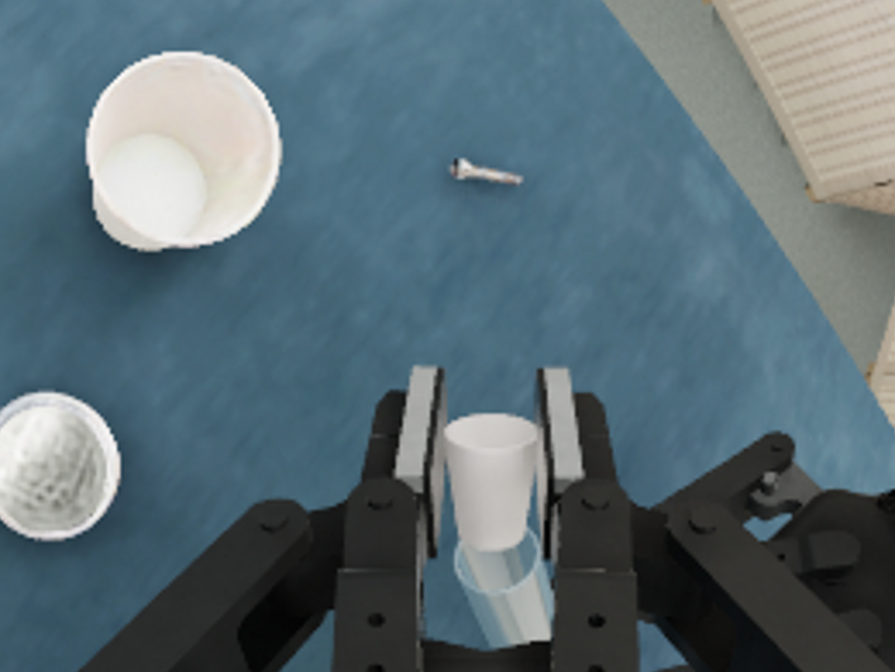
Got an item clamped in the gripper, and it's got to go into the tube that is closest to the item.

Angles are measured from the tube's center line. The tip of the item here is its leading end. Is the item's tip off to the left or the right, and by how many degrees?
The left, 17°
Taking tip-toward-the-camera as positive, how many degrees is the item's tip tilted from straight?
26 degrees
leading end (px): x=491, y=535
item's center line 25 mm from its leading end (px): x=491, y=435
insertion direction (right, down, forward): [0.16, 0.67, 0.72]
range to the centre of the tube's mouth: 20.3 cm
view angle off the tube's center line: 31 degrees
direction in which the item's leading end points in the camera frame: [-0.01, 0.95, 0.30]
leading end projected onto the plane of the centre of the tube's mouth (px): x=498, y=554
